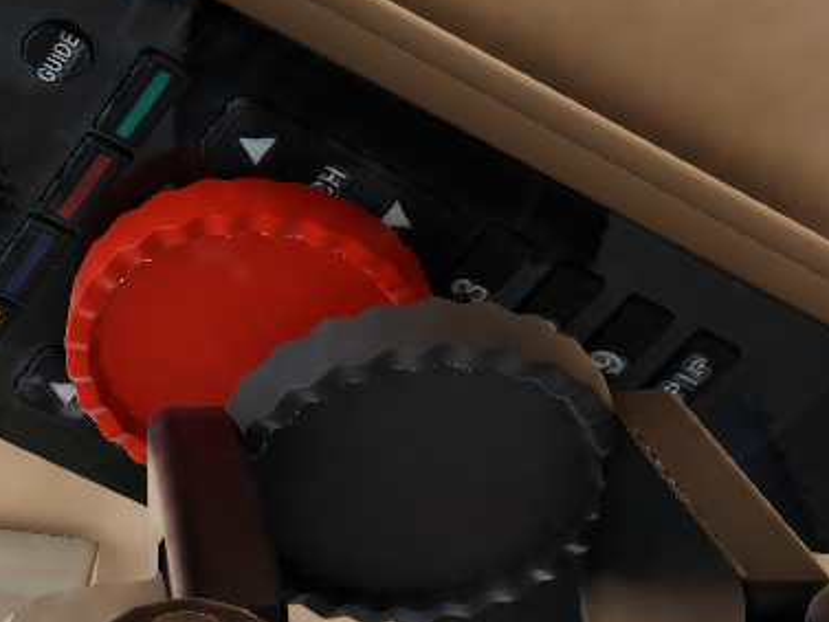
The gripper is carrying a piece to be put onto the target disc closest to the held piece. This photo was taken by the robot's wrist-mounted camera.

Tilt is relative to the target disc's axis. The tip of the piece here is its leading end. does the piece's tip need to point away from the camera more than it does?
yes

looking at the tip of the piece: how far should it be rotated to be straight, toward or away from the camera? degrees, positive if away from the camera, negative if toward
+3°

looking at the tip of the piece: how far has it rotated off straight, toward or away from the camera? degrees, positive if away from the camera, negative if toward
-3°

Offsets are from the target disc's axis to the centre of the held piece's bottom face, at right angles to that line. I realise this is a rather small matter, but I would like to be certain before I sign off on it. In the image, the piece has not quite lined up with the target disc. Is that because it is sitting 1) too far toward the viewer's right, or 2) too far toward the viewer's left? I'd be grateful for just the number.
1

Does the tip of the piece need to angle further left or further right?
Further right

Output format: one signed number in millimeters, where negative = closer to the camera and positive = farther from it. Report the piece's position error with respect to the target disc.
-2.5

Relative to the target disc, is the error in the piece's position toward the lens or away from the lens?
Toward the lens
